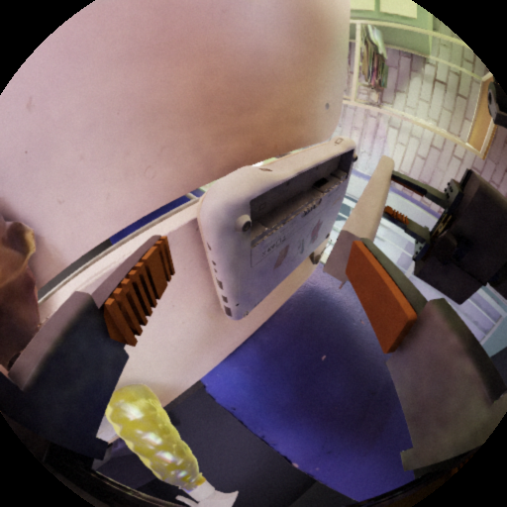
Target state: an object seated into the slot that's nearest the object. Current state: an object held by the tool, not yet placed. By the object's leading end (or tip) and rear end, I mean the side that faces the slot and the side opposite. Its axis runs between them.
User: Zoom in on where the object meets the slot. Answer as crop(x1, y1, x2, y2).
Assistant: crop(170, 40, 420, 290)
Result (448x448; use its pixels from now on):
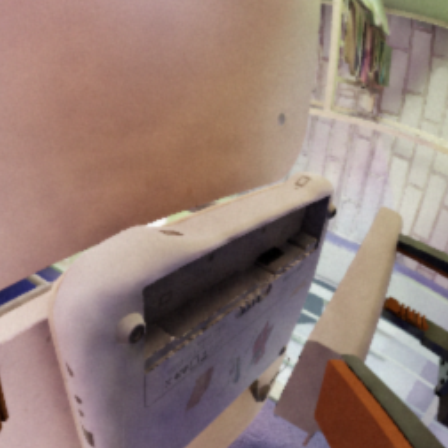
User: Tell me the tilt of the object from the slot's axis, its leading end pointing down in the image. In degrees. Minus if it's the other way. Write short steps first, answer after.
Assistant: Leading end at (349, 273)
20 mm back along its center line: (380, 290)
If it were straight, that would be at (380, 289)
The difference has a component of 0.0 px down in the image
At about 1.77 px/mm, that's 0.0 / 1.77 = 0.0 mm
Its rear end leans asin(0.0 / 20) = 0° that way
Final answer: 0
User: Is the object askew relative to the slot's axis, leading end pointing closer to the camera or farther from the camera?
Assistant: Closer
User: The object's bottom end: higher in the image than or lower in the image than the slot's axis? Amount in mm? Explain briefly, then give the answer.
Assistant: Leading end at (349, 273), slot at (262, 258)
Gap along the axis ≈ 51.2 mm
Pushed straight in, it lands at (272, 238)
Its miss has a component of 22.9 px up in the image
Scale that way ≈ 1.61 px/mm
Offset = 22.9 / 1.61 = 14.2 mm
Final answer: 14.2 mm higher
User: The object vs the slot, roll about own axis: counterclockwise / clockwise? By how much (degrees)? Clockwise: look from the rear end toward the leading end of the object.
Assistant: 1° clockwise
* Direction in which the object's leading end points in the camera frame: [-0.79, -0.49, 0.37]
